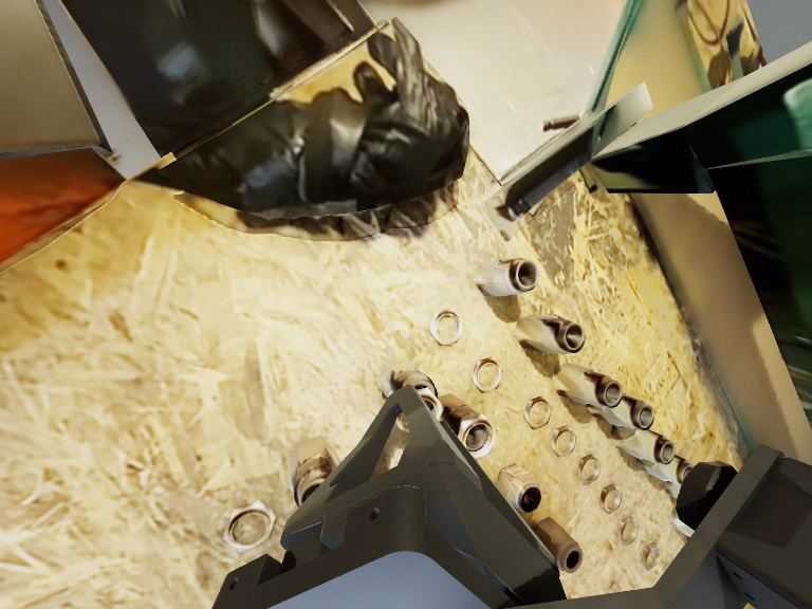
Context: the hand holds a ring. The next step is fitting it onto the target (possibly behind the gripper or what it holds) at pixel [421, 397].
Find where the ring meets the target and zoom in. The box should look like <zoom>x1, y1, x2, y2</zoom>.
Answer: <zoom>370, 350, 480, 460</zoom>
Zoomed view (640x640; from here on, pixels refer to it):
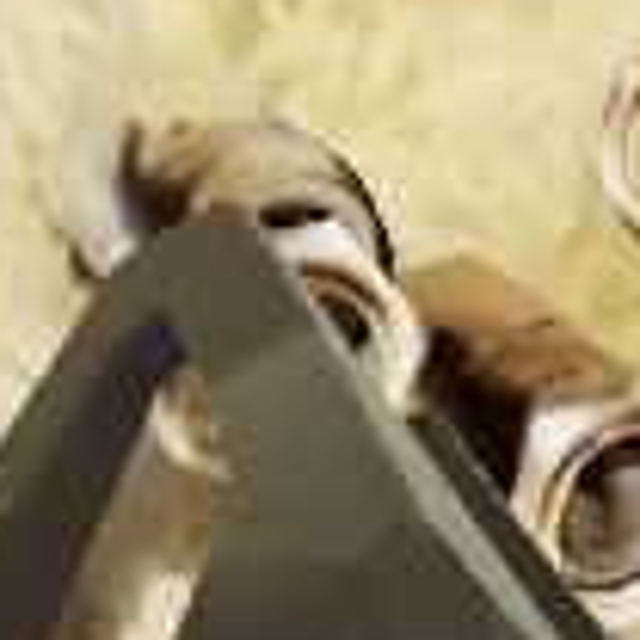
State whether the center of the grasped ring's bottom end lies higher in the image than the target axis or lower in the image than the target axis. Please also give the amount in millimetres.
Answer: 3.3 mm lower
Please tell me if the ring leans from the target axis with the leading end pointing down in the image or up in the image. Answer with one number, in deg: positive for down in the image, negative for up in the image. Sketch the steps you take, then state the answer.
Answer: Leading end at (273, 351)
10 mm back along its center line: (297, 415)
If it were straight, that would be at (317, 390)
The difference has a component of 24.6 px down in the image
At about 11.09 px/mm, that's 24.6 / 11.09 = 2.2 mm
Its back end leans asin(2.2 / 10) = 13° that way, so its leading end points up in the image
Final answer: -13
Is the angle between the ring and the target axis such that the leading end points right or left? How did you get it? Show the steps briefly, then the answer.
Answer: Leading end at (273, 351)
10 mm back along its center line: (297, 415)
If it were straight, that would be at (317, 390)
The difference has a component of 17.7 px left
At about 10.39 px/mm, that's 17.7 / 10.39 = 1.7 mm
Its back end leans asin(1.7 / 10) = 10° that way, so its leading end points right
Final answer: right
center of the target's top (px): (299, 278)
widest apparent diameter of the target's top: 216 px
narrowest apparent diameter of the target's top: 186 px
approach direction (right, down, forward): [-0.36, -0.03, 0.93]
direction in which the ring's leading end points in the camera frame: [-0.19, -0.25, 0.95]
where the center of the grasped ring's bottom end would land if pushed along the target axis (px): (236, 319)
